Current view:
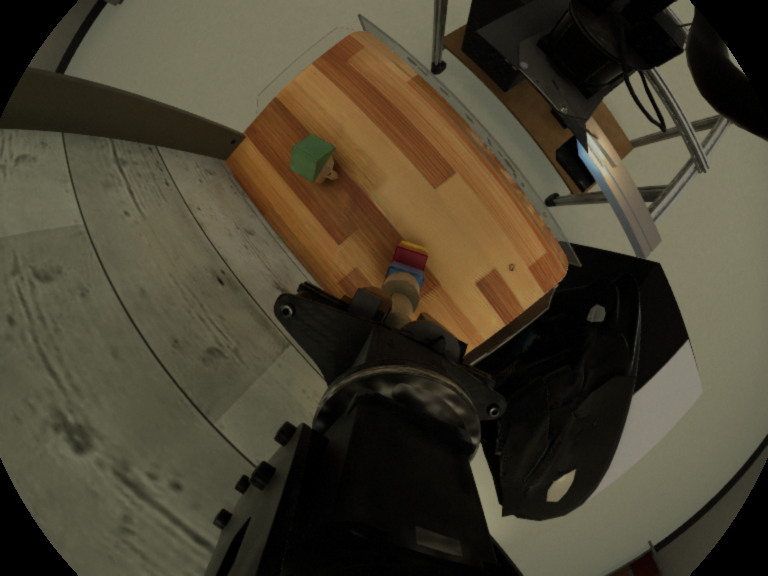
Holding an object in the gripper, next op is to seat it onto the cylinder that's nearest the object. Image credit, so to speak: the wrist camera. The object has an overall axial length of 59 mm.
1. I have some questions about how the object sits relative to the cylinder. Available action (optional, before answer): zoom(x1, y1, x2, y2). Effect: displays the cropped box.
zoom(350, 260, 450, 360)
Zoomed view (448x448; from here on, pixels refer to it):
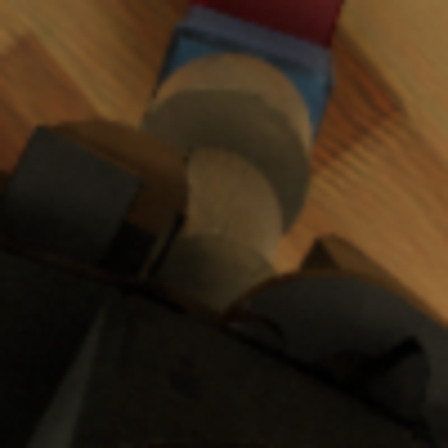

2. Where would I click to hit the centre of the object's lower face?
(202, 224)

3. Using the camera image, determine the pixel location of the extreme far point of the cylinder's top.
(192, 261)

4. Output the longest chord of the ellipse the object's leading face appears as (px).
156 px

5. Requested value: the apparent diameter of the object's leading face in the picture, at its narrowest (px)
151 px

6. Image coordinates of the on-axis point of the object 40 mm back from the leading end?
(202, 293)

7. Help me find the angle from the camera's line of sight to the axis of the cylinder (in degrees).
16 deg

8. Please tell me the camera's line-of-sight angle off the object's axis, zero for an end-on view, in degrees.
13 deg

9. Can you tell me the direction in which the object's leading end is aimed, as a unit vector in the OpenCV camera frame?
[0.04, -0.14, 0.99]

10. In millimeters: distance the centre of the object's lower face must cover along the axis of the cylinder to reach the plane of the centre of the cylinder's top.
Unclear at this size: about 0 to 8 mm. A closer look would help.

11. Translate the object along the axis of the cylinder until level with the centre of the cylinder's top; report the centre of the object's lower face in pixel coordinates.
(204, 217)

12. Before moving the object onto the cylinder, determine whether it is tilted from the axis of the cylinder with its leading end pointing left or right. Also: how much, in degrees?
Left, 3 deg

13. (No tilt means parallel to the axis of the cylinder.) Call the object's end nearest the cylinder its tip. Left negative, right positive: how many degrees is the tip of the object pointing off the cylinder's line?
-3°

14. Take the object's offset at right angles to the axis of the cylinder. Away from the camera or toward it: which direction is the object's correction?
Toward the camera.

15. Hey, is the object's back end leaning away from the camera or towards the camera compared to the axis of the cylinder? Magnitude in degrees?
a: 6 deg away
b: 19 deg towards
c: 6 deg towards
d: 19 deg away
c

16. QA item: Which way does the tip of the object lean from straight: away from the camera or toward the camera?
The tip leans 6° away from the camera.

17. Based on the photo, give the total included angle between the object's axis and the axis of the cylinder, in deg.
7 deg
